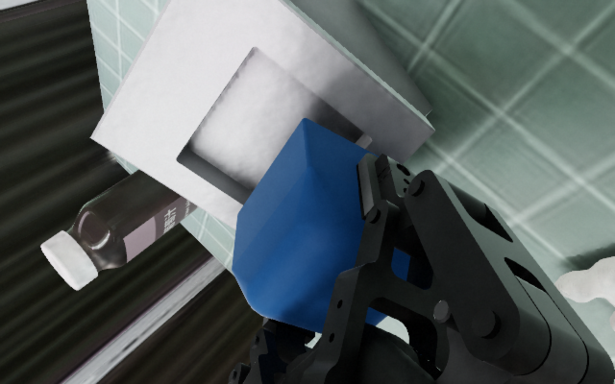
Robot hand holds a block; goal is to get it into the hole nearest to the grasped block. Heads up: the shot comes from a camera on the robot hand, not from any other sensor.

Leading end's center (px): (325, 196)
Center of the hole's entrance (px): (272, 150)
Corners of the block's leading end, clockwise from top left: (303, 116), (417, 176), (340, 257), (236, 215)
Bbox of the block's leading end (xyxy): [236, 116, 417, 257]
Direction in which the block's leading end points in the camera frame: [-0.06, -0.63, 0.78]
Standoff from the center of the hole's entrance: 9 mm
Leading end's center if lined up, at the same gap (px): (270, 157)
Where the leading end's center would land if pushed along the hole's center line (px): (324, 188)
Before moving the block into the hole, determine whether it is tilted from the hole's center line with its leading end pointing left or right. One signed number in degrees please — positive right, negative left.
-6
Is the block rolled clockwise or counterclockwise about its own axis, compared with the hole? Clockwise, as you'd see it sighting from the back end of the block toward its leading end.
Counterclockwise
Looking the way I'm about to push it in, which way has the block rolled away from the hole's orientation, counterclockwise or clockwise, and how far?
Counterclockwise, 6°.
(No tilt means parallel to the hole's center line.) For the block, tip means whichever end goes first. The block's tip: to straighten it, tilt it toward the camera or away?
Away, by 10°.
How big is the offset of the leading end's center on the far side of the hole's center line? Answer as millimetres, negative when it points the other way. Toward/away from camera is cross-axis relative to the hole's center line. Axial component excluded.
17
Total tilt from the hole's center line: 12°
